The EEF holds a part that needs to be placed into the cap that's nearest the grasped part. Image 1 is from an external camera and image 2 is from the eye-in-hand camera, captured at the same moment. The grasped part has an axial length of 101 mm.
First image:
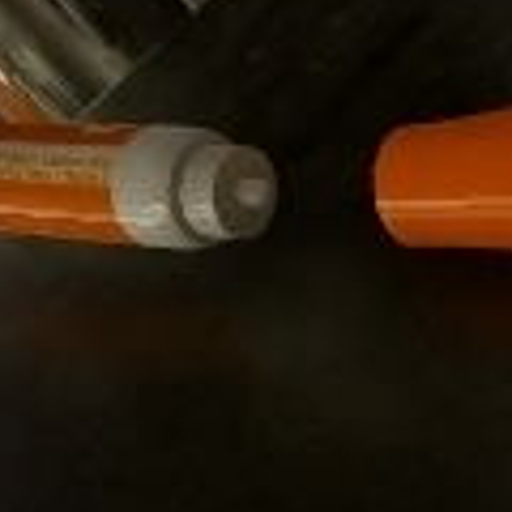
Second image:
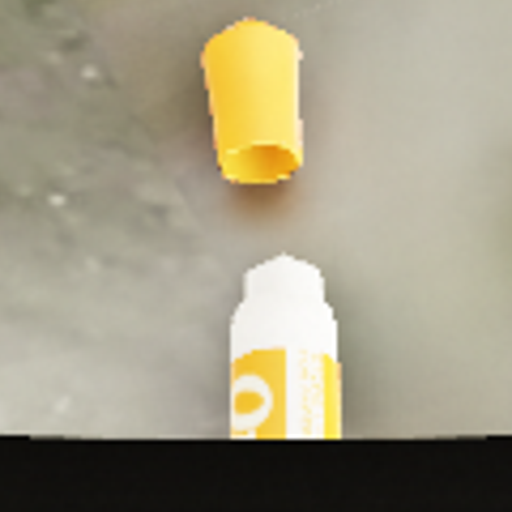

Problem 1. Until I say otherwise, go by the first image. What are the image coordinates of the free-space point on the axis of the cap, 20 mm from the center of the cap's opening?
(286, 194)

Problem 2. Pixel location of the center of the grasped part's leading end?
(269, 194)

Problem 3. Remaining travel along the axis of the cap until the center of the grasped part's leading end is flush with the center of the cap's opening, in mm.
20 mm

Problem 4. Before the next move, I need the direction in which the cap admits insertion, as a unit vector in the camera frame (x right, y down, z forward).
[0.87, -0.04, -0.50]

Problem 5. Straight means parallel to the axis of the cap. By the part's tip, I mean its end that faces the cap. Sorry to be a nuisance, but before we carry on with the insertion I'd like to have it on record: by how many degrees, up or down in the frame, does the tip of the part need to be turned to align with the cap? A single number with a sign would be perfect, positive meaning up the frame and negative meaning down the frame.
+6°

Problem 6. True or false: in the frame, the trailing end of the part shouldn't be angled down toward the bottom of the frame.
False

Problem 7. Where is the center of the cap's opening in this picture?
(410, 186)

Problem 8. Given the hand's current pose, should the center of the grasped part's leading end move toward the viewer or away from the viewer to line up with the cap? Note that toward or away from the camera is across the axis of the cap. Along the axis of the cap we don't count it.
away

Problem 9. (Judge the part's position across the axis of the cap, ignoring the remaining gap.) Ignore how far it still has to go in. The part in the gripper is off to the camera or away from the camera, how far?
To the camera, 4 mm.

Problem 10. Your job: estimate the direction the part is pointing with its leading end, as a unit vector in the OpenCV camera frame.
[0.88, 0.06, -0.48]

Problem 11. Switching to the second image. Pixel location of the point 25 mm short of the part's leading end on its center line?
(285, 399)

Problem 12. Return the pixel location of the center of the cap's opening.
(259, 163)

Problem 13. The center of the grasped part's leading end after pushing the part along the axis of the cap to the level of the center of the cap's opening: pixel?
(273, 154)

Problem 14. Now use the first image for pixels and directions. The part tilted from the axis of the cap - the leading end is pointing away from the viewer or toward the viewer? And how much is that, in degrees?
away, 1°

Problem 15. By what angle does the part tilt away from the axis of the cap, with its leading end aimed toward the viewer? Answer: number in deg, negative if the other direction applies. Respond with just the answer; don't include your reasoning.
-1

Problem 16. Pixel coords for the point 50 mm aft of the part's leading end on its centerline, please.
(15, 177)

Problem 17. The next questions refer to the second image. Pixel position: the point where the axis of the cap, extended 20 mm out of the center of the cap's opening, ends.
(268, 266)

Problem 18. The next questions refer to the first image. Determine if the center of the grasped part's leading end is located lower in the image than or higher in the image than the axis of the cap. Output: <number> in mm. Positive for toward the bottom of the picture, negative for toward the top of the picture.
0

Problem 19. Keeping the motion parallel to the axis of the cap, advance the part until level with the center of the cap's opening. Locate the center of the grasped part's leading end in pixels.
(392, 186)

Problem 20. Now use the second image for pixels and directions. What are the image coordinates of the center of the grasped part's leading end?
(282, 256)
